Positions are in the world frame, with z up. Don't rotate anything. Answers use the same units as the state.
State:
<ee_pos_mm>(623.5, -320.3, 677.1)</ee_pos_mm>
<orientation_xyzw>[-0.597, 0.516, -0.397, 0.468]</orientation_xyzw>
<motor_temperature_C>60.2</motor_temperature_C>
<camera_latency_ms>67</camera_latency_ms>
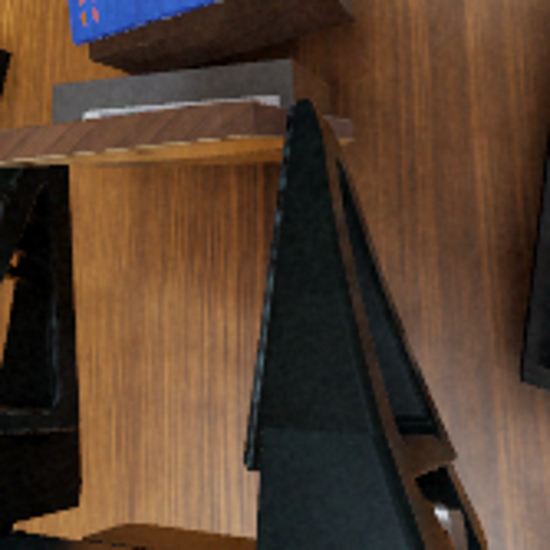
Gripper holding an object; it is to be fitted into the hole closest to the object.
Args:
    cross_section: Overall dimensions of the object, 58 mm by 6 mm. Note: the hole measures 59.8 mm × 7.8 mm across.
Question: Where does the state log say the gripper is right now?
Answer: (623.5, -320.3, 677.1)
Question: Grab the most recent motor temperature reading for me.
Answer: 60.2 C
